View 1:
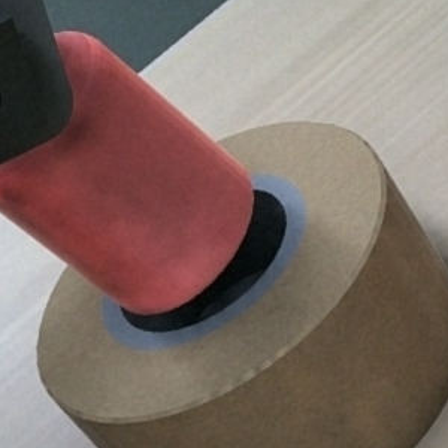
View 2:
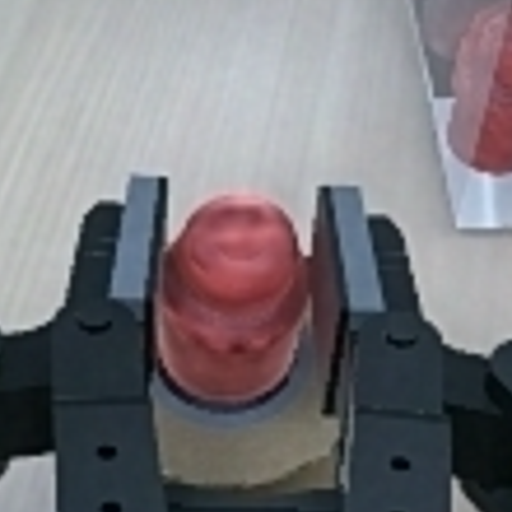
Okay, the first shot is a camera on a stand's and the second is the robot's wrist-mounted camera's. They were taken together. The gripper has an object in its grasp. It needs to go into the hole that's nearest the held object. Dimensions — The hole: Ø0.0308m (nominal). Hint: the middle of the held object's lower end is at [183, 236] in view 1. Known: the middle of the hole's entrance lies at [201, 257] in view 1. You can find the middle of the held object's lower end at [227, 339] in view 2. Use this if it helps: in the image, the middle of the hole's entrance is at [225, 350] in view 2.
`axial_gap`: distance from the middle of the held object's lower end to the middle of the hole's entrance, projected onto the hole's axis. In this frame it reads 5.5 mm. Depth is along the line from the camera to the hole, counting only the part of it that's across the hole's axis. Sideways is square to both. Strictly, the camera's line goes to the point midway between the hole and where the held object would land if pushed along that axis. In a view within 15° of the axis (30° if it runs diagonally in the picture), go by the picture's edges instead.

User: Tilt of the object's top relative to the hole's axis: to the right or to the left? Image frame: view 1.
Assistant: left
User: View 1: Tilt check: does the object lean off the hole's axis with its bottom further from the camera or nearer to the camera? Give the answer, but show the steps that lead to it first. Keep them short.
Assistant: If it were straight, the object would be seen about 59° from end-on
It's seen about 56° from end-on
Its top leans 59 - 56 = 3° nearer to the camera, so its bottom points further from the camera
So: further
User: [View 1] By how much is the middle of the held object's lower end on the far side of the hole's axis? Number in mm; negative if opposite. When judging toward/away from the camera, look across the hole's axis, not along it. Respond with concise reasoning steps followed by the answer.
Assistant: View 1: bottom at [183, 236], hole at [201, 257]
View 2: bottom at [227, 339], hole at [225, 350]
Let g be the gap along the axis, d the offset away from view 1's camera, and s the offset to the right in view 1
s ≈ -0.2 mm
In view 1 it looks 4.4 mm out along the axis: 0.85 g + 0.53 d = 4.4
In view 2 it looks 0.4 mm across the axis (right is positive): -0.97 d + 0.24 s = 0.4
Solving: g = 5.5 mm, d = -0.5 mm
So: -0.5
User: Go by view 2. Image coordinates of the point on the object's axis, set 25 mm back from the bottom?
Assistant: [233, 296]
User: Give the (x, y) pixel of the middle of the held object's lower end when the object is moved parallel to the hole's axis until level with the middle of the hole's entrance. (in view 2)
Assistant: [226, 352]
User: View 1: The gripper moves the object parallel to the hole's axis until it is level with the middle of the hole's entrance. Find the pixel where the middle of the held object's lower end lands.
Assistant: [200, 260]
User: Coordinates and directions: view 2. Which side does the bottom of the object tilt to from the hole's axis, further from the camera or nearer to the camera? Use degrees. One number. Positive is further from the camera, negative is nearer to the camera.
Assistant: 12
